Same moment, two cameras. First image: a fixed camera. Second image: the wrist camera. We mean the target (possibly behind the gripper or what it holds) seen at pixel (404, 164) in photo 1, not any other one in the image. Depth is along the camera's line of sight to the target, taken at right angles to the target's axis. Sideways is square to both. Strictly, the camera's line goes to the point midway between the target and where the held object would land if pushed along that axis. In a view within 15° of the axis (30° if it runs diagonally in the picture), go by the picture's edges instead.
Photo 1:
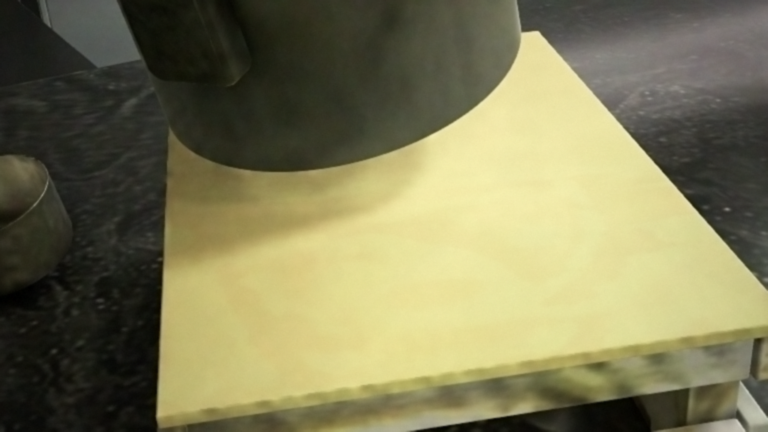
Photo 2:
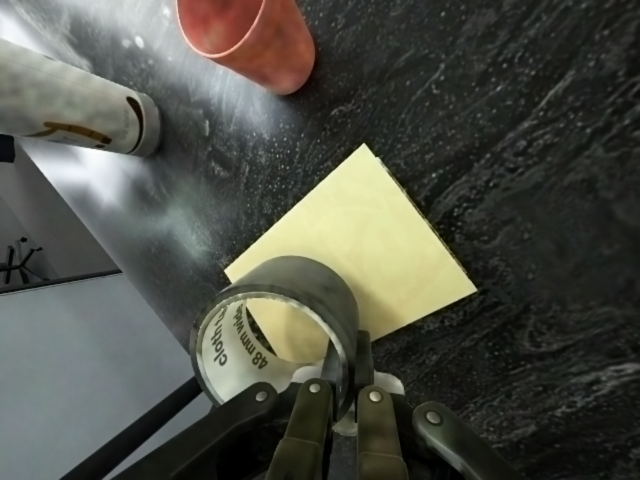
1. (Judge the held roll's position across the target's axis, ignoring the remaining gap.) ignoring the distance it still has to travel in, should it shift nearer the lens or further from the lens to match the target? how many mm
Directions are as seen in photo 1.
nearer the lens, 24 mm

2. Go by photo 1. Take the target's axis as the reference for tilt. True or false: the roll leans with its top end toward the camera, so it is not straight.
True

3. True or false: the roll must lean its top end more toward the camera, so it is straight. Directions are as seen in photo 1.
False

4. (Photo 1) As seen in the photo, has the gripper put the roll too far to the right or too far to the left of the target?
It has put it too far to the left.

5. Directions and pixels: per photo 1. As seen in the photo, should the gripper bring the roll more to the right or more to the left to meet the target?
It should bring it more to the right.

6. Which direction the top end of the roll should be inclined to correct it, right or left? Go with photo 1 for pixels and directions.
It should be inclined to the right.

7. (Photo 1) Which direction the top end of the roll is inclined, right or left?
It is inclined to the left.
